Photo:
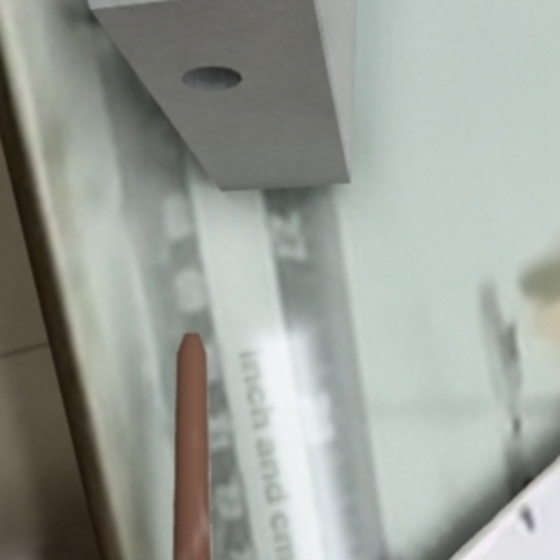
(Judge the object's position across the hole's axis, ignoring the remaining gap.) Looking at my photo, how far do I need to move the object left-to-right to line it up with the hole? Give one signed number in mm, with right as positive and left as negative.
+2.1 mm
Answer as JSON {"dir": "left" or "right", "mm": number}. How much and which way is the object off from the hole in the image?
{"dir": "left", "mm": 2.1}
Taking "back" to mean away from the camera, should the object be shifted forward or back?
forward
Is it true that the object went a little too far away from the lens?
Yes
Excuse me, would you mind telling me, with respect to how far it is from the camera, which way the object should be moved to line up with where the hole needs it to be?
Nearer the camera
